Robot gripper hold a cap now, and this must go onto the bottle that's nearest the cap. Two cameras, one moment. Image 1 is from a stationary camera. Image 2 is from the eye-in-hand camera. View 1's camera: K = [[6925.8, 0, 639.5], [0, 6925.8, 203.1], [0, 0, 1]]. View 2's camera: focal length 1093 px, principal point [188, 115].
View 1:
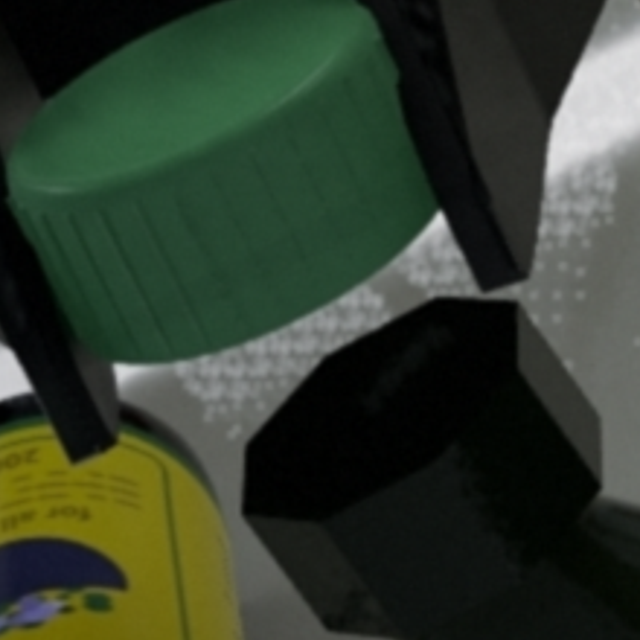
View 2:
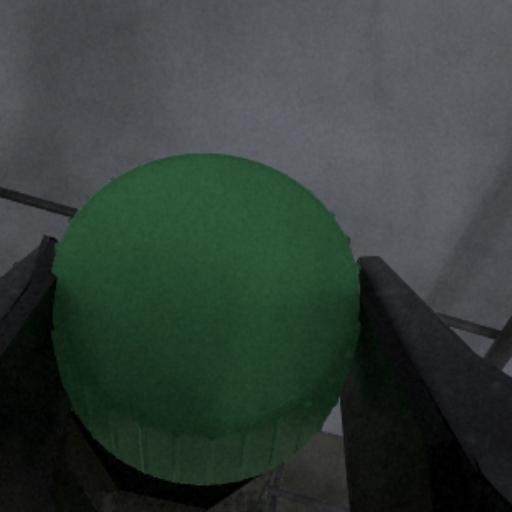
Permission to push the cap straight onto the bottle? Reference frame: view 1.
No. Tilt the cap's top 8° left and 3° to the near side, pivoting on its leading end. Then slide it straight on.
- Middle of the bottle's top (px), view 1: [376, 407]
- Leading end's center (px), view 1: [269, 253]
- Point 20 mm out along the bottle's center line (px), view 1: [259, 241]
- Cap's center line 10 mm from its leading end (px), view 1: [221, 159]
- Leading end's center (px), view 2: [202, 342]
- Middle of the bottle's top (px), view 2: [183, 399]
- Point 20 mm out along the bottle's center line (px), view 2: [204, 328]
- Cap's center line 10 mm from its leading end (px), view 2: [203, 307]
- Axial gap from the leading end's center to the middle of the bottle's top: 18.0 mm
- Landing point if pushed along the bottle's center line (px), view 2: [184, 405]
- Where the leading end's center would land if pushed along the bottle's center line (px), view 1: [374, 403]
